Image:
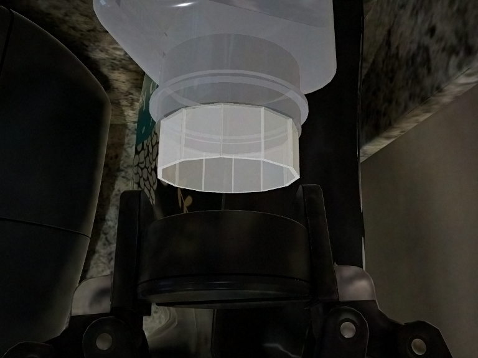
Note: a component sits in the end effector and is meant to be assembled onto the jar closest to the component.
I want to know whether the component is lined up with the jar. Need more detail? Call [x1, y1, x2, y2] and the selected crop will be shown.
[130, 100, 380, 350]
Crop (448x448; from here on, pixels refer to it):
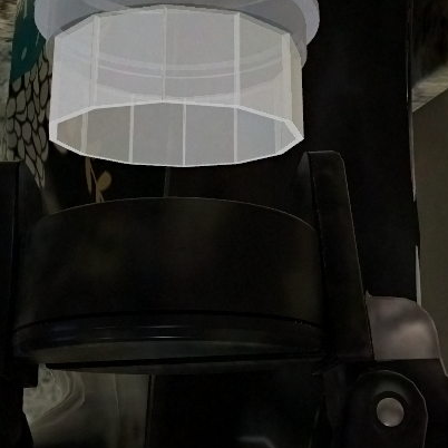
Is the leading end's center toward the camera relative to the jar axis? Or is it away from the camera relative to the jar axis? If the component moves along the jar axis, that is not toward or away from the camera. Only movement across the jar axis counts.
away
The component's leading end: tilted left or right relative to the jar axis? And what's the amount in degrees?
1° left
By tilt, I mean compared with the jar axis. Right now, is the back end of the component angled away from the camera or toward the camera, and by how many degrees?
Toward the camera, 10 degrees
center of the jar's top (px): (175, 139)
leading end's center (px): (171, 244)
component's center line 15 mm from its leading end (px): (170, 328)
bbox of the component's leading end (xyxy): [21, 195, 317, 276]
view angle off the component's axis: 75°
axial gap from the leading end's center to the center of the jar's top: 18.9 mm
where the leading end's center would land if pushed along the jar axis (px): (173, 143)
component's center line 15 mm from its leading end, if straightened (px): (169, 329)
